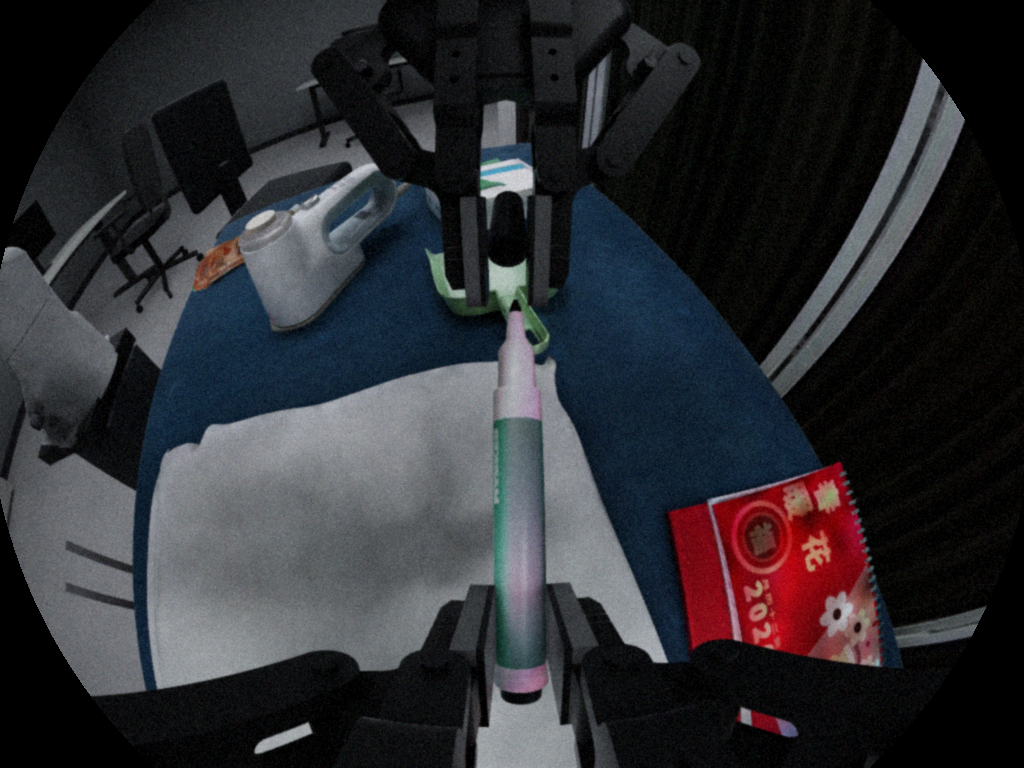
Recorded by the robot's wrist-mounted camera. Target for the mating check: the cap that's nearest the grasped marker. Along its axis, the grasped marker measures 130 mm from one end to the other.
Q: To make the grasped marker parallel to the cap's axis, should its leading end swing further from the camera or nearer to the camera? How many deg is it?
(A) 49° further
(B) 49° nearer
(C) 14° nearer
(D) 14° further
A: D

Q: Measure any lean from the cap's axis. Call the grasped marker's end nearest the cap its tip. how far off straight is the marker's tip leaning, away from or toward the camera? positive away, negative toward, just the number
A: -14°

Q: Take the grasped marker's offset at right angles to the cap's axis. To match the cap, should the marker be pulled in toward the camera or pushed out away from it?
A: Pulled in

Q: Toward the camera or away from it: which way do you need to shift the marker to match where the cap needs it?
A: Toward

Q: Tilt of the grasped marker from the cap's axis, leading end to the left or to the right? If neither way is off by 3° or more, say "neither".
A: neither

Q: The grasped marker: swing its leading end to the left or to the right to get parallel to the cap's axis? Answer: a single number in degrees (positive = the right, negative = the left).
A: +1
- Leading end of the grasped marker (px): x=515, y=300
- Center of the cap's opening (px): x=507, y=251
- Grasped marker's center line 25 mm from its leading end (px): x=516, y=365
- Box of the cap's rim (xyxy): [491, 238, 523, 264]
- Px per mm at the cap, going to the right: 2.6
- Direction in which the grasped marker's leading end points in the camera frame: [-0.01, -0.93, 0.35]
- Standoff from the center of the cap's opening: 22.4 mm
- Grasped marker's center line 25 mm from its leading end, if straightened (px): x=515, y=355
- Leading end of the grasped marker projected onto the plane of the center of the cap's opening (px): x=514, y=263
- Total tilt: 14°
